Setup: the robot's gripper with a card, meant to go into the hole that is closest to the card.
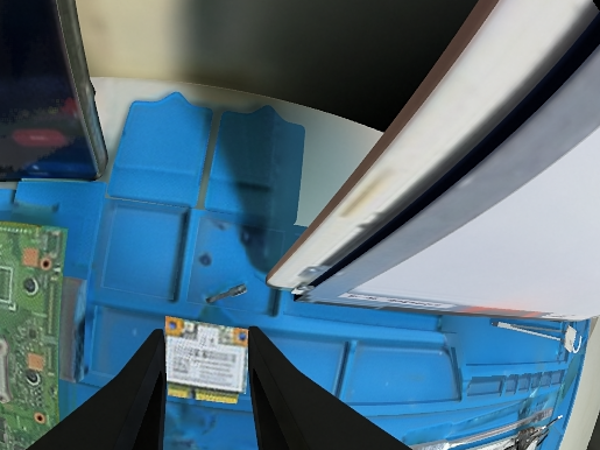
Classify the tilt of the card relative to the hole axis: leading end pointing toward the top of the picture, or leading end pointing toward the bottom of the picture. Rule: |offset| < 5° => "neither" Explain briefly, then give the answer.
Leading end at [205, 360]
10 mm back along its center line: [204, 363]
If it were straight, that would be at [204, 367]
The difference has a component of 4.4 px toward the top of the picture
At about 2.78 px/mm, that's 4.4 / 2.78 = 1.6 mm
Its tail end leans asin(1.6 / 10) = 9° that way, so its leading end points toward the bottom of the picture
=> Down
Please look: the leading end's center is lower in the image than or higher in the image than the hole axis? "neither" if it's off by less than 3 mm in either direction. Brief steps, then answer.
Leading end at [205, 360], hole at [219, 362]
Gap along the axis ≈ 11.4 mm
Pushed straight in, it lands at [205, 352]
Its miss has a component of 10.0 px toward the top of the picture
Scale that way ≈ 2.34 px/mm
Offset = 10.0 / 2.34 = 4.3 mm
=> Higher
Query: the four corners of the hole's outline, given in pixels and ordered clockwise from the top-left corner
[95, 305], [349, 341], [334, 405], [88, 373]
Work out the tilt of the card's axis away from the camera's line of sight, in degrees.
6°
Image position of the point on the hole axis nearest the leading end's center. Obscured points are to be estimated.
[220, 371]
